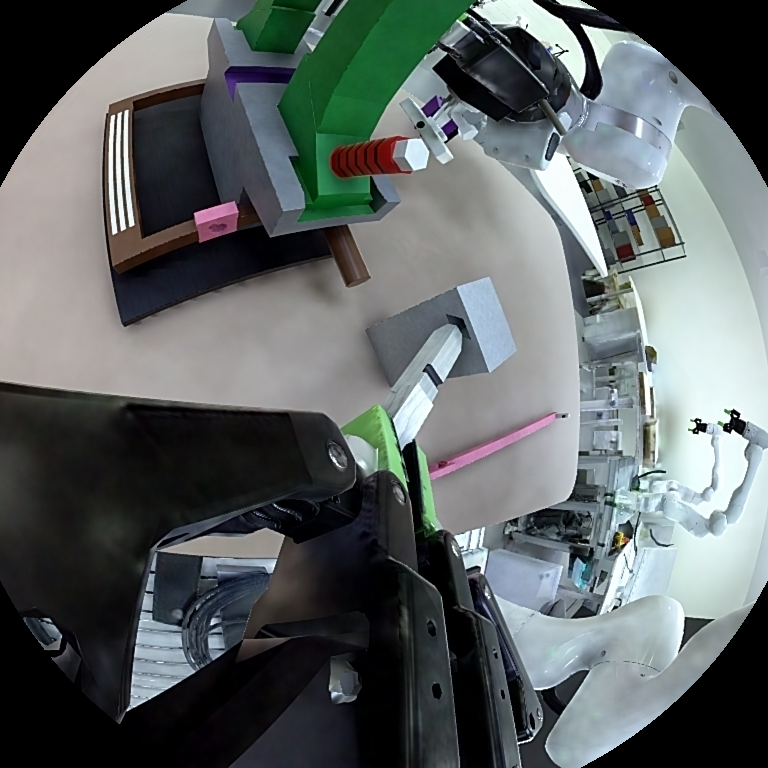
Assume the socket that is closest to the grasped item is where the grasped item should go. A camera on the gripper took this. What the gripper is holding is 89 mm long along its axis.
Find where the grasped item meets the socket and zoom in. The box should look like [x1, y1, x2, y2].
[360, 300, 500, 440]
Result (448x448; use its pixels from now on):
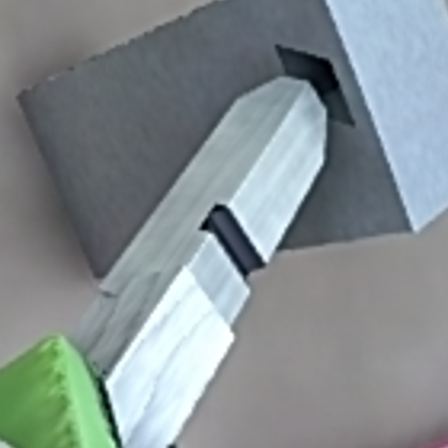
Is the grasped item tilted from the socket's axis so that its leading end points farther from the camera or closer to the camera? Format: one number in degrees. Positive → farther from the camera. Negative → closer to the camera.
8
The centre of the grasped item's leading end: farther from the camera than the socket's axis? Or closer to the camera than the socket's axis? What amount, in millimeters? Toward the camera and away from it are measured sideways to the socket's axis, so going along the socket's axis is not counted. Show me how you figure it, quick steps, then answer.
Leading end at (304, 93), socket at (314, 84)
Gap along the axis ≈ 3.4 mm
Pushed straight in, it lands at (315, 87)
Its miss has a component of 0.7 px farther from the camera
Scale that way ≈ 4.46 px/mm
Offset = 0.7 / 4.46 = 0.2 mm
Final answer: 0.2 mm farther
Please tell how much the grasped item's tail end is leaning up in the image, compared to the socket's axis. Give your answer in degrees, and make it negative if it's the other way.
-17
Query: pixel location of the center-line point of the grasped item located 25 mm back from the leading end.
(251, 176)
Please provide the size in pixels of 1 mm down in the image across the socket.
5.9
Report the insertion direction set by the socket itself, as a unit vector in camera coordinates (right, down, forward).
[0.73, -0.42, 0.54]
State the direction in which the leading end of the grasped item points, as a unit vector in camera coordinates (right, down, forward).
[0.49, -0.63, 0.61]
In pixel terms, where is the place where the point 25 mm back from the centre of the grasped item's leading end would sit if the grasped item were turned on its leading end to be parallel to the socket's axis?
(208, 142)
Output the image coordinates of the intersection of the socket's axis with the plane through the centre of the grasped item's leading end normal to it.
(303, 90)
